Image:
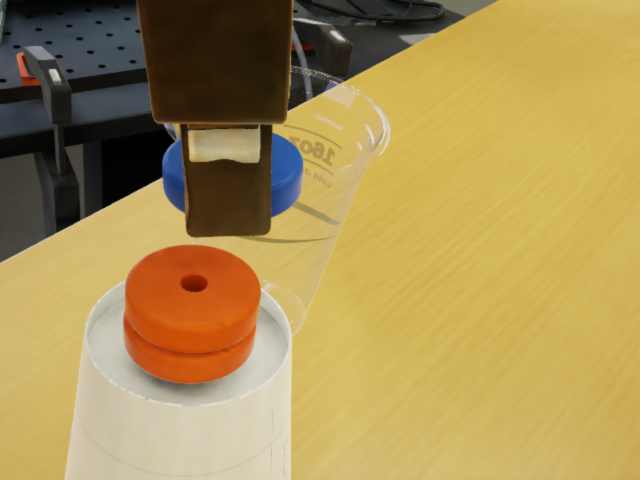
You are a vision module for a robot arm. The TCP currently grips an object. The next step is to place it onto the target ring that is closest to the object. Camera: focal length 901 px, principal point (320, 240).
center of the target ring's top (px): (194, 282)
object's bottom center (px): (233, 188)
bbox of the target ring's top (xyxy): [126, 242, 260, 327]
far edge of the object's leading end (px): (235, 154)
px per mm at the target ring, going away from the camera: 2.3
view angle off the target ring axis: 51°
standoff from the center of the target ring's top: 25.1 mm
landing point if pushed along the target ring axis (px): (226, 261)

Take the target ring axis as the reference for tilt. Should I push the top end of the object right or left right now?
Right

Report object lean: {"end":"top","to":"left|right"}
{"end":"top","to":"left"}

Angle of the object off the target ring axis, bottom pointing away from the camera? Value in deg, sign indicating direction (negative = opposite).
-1

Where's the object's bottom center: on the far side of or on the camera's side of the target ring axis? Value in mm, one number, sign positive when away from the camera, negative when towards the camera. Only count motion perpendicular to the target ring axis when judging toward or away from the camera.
10.7
